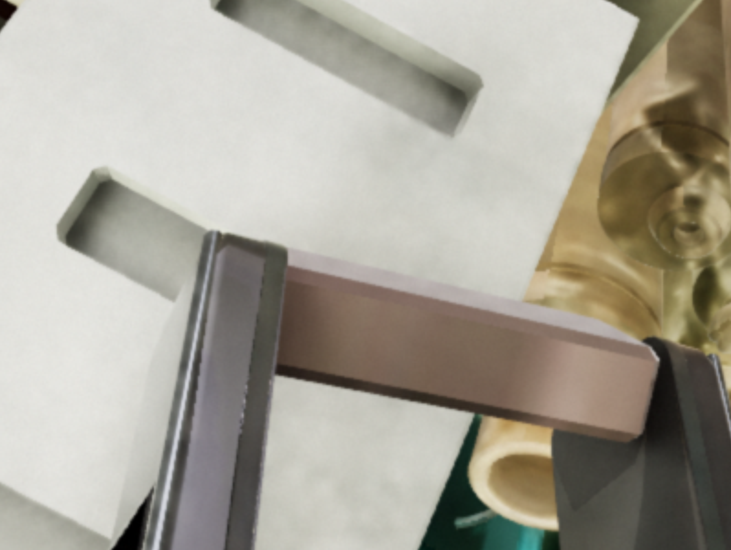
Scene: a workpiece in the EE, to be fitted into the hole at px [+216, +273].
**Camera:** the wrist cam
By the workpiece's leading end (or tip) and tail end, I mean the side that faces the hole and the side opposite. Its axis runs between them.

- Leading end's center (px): [428, 324]
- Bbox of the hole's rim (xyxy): [48, 160, 375, 388]
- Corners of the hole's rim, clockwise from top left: [98, 160], [375, 308], [336, 388], [48, 236]
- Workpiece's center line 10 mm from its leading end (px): [460, 351]
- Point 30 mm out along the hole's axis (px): [221, 237]
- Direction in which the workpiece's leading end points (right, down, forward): [-0.30, 0.04, 0.95]
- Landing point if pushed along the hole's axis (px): [380, 338]
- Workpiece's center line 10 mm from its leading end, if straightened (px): [452, 316]
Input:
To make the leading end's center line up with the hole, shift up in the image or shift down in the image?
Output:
Up
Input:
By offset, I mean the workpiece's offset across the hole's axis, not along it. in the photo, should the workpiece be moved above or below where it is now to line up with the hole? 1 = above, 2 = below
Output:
1
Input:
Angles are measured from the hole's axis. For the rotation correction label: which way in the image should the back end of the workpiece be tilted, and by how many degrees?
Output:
Left, 5°
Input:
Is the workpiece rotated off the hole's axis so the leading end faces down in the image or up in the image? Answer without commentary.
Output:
Up
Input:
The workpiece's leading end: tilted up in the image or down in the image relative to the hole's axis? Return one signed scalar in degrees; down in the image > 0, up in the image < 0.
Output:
-17
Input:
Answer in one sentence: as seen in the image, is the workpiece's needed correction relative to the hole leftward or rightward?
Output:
Its needed correction is leftward.
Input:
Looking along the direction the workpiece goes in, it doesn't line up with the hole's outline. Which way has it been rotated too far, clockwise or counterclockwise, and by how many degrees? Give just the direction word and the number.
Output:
counterclockwise 15
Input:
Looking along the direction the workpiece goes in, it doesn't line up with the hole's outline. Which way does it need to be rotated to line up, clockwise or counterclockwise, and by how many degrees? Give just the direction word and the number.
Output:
clockwise 15
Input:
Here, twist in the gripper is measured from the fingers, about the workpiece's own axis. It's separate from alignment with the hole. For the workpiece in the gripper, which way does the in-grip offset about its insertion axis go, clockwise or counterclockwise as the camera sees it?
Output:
counterclockwise
